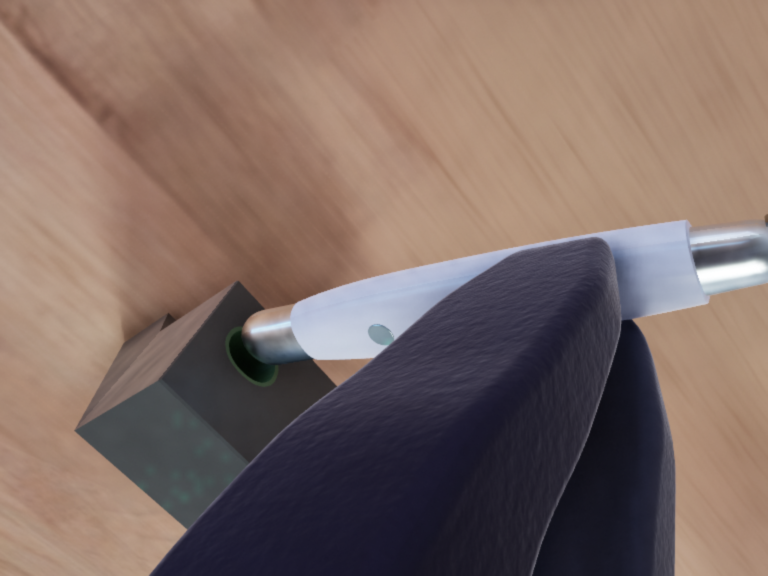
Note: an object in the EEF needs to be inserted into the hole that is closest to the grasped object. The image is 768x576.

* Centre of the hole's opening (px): x=252, y=356
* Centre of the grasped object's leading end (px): x=249, y=341
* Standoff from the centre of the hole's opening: 6.0 mm
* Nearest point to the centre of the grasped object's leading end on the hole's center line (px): x=269, y=347
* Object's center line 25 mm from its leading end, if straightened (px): x=329, y=294
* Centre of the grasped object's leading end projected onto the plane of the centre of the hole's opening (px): x=231, y=351
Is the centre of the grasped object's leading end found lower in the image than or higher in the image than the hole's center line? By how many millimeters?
3.3 mm higher
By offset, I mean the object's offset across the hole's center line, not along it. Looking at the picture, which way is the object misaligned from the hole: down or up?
Up
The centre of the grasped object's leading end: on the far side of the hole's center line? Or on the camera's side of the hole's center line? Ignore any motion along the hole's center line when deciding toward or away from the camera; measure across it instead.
Camera's side
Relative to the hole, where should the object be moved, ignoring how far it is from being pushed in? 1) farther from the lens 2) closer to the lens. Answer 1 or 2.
1
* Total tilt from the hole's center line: 14.0 degrees
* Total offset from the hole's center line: 5.9 mm
